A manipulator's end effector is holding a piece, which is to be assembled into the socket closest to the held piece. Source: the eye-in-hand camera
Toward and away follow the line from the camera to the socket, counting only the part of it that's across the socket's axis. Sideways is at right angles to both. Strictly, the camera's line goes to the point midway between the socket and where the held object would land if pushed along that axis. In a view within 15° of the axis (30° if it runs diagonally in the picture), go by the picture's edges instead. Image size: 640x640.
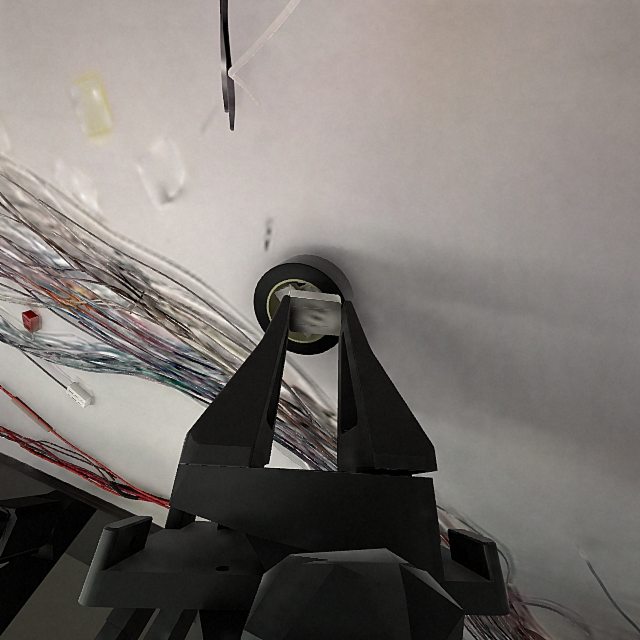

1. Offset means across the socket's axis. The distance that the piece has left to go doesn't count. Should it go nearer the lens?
No
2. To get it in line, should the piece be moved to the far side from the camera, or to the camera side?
To the far side from the camera, 12.5 mm.
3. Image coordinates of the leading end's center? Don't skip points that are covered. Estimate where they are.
(316, 309)
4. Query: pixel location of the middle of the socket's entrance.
(298, 312)
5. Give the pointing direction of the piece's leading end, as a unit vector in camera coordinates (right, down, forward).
[-0.01, -0.52, 0.86]
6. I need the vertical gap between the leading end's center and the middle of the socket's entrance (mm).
5.7
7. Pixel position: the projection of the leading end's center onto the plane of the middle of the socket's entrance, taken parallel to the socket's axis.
(319, 305)
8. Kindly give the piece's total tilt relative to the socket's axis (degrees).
17
